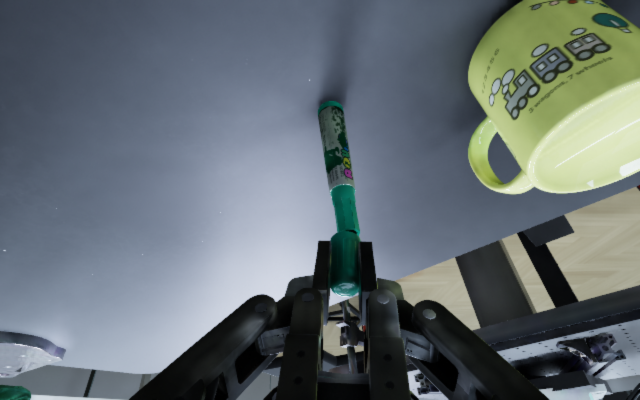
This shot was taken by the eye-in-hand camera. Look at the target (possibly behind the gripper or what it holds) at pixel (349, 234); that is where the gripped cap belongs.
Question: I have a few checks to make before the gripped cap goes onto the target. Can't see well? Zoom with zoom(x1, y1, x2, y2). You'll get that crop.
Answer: zoom(280, 210, 390, 320)
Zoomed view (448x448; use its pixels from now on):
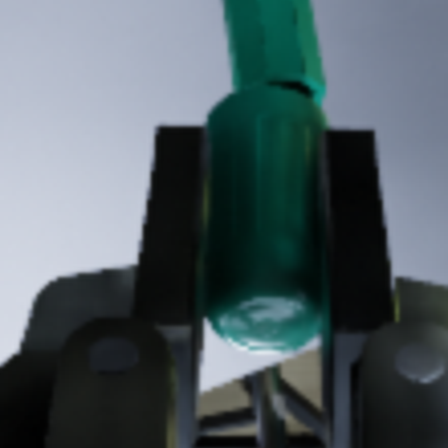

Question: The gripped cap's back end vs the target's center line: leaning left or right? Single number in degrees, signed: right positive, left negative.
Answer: -5

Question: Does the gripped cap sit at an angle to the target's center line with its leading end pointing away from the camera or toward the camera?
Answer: Away

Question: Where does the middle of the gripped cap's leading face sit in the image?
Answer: (267, 130)

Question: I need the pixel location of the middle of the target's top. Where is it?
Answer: (281, 99)

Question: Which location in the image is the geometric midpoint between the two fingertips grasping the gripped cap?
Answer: (268, 188)

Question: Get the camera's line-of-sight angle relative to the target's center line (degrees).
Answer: 58°

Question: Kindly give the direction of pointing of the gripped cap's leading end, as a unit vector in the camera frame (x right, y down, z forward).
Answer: [0.06, -0.59, 0.80]

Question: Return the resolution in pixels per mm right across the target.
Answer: 7.2

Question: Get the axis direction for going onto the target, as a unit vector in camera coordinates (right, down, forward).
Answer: [-0.07, -0.78, 0.62]

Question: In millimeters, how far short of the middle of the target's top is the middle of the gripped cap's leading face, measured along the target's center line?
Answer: 5.1 mm

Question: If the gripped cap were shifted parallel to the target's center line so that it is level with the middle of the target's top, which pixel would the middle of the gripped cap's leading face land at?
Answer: (262, 99)
